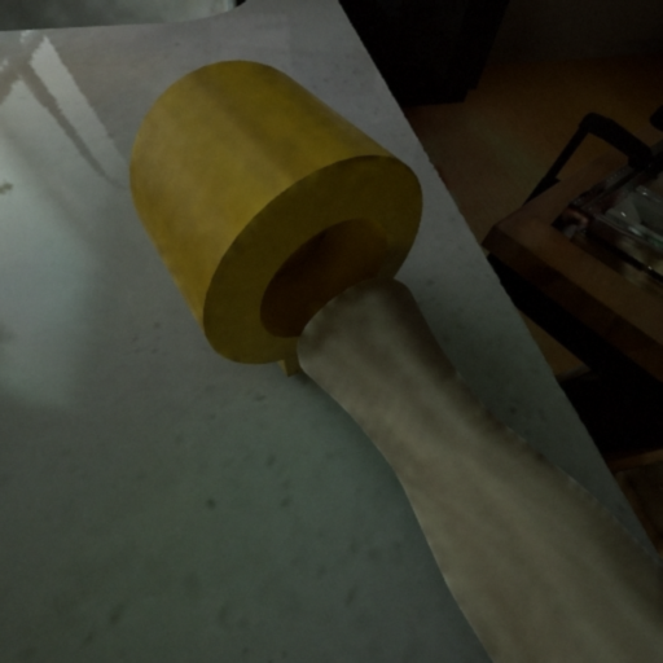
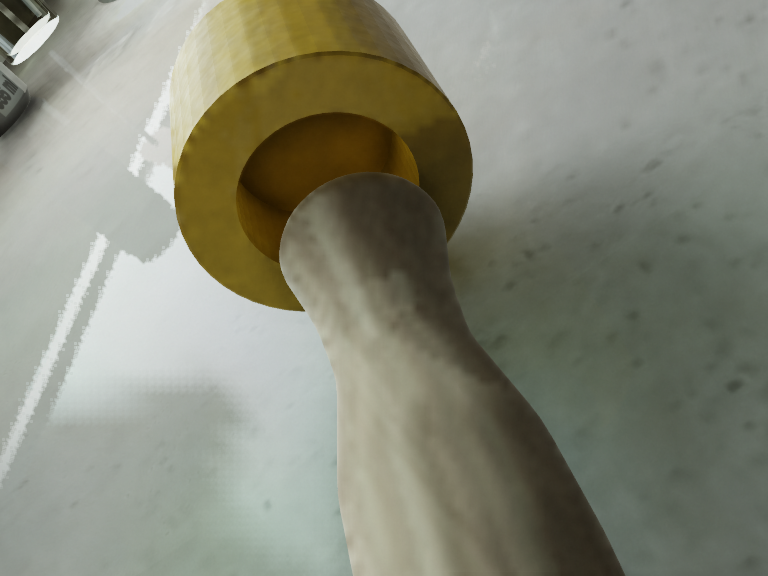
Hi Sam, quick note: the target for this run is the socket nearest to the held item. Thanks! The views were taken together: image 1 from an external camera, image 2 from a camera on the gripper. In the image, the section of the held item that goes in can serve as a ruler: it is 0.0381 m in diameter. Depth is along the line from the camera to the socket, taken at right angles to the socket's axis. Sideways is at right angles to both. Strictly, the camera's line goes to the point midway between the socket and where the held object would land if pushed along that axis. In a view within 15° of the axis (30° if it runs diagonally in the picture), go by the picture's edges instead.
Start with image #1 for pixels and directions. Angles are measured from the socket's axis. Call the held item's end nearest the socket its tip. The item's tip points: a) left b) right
b
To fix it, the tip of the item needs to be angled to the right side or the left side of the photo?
It needs to be angled to the left side.
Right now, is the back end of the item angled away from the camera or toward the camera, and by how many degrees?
Away from the camera, 3 degrees
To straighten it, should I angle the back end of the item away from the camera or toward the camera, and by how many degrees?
Toward the camera, 3 degrees
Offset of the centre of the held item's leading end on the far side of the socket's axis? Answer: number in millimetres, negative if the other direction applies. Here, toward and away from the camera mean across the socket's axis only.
7.2
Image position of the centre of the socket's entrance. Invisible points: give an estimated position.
(328, 286)
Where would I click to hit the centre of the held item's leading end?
(344, 315)
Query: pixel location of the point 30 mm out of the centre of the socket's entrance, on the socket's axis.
(398, 367)
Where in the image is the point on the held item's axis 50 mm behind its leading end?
(461, 468)
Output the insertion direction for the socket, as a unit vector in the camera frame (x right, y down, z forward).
[-0.58, -0.73, 0.37]
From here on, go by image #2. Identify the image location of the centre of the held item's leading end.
(357, 231)
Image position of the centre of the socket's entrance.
(329, 197)
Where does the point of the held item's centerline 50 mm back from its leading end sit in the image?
(417, 395)
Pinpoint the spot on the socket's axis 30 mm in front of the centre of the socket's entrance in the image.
(355, 275)
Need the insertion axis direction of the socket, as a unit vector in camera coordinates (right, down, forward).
[-0.23, -0.62, 0.75]
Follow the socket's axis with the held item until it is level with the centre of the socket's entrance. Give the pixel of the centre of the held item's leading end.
(351, 214)
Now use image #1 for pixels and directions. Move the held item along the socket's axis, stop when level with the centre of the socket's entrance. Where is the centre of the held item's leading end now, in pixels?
(330, 299)
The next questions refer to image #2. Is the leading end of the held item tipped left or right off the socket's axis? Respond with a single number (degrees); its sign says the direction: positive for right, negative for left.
0
